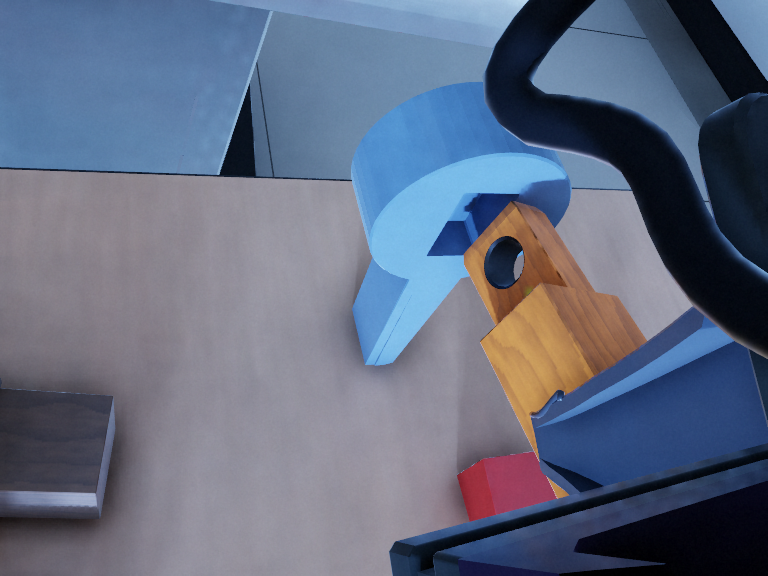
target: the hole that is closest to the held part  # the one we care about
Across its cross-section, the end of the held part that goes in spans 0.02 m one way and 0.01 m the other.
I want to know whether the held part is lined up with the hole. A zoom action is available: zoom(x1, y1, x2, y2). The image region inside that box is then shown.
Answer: zoom(360, 130, 630, 400)
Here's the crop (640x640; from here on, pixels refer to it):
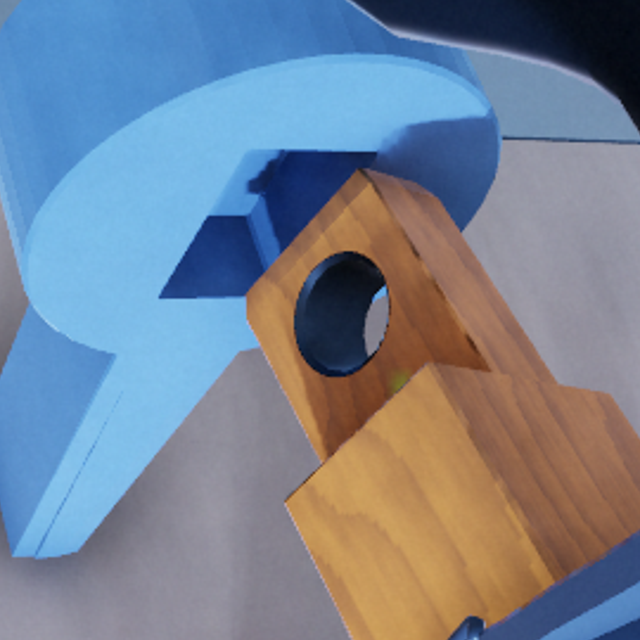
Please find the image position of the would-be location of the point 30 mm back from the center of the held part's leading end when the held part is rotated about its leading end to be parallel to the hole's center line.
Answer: [429, 505]
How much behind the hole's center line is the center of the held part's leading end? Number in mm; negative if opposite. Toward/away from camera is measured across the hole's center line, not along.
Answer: 3.1
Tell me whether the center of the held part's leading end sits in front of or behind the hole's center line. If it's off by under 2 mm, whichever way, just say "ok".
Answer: Behind
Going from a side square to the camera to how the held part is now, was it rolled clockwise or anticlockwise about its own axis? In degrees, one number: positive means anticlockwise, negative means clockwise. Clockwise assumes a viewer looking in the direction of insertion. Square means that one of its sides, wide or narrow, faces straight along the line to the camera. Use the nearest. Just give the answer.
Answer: 30.2
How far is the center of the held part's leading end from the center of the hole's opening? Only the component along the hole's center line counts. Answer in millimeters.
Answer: 1.9 mm
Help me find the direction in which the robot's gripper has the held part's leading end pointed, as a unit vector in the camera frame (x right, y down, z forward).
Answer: [-0.32, -0.77, 0.56]
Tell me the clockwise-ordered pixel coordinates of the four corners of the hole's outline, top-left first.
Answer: [247, 148], [380, 151], [277, 296], [156, 299]
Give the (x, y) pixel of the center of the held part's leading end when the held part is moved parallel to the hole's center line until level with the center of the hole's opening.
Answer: [322, 223]
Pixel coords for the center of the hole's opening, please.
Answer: [263, 228]
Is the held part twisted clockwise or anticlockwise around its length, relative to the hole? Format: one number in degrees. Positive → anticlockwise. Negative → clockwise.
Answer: -17.8
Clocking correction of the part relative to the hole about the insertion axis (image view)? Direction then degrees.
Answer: CCW 17.8 deg
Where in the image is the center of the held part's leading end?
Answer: [328, 238]
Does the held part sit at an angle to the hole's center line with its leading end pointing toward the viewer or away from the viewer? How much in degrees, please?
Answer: Away, 3.8 deg
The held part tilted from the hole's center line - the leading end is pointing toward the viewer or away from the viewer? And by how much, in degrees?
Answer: Away, 3.8 deg
